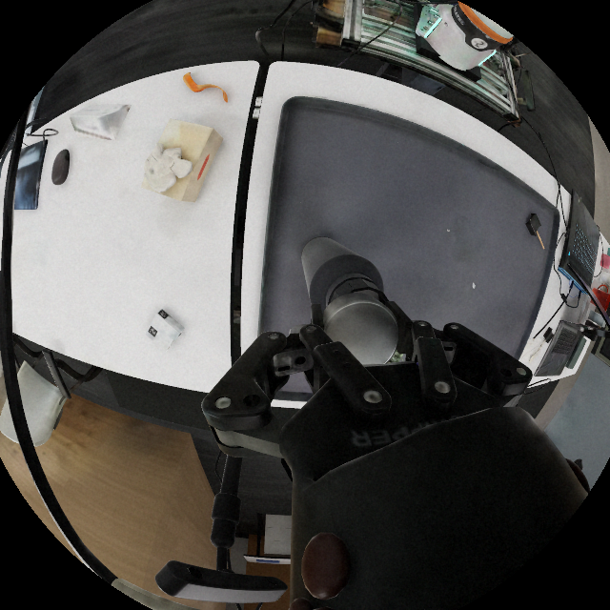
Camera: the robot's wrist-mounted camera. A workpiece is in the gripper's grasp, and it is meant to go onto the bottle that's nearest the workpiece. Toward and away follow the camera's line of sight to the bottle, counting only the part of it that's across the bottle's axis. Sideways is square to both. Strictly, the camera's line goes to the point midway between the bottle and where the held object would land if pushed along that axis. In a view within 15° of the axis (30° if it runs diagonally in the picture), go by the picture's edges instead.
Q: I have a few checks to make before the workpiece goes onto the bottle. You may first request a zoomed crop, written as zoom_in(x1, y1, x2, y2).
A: zoom_in(280, 230, 430, 380)
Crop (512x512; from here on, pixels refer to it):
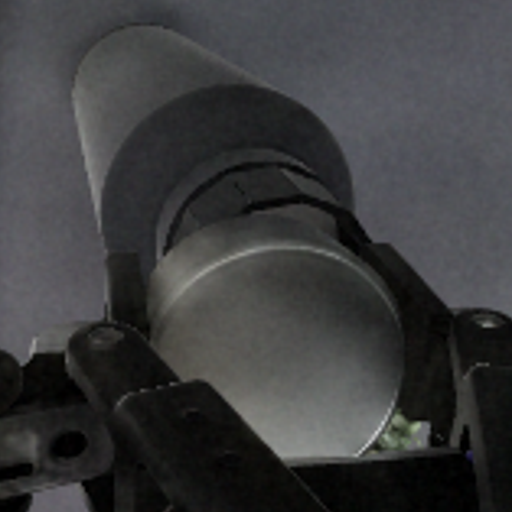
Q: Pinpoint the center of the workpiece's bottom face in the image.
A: (255, 335)
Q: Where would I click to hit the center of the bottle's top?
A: (286, 293)
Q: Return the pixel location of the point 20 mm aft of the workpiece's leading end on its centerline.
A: (273, 370)
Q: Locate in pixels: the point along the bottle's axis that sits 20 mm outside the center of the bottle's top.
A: (314, 335)
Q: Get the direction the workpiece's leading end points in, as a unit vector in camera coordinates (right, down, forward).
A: [0.03, -0.22, 0.97]
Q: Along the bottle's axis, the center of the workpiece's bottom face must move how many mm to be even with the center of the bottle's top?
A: 8.8 mm
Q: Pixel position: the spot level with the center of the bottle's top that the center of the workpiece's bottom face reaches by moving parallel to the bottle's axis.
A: (245, 316)
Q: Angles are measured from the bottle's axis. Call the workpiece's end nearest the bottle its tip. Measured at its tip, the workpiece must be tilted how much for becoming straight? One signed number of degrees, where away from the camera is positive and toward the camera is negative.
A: -9°
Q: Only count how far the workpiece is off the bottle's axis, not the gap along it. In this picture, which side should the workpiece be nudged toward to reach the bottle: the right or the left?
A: It should be nudged toward the right.
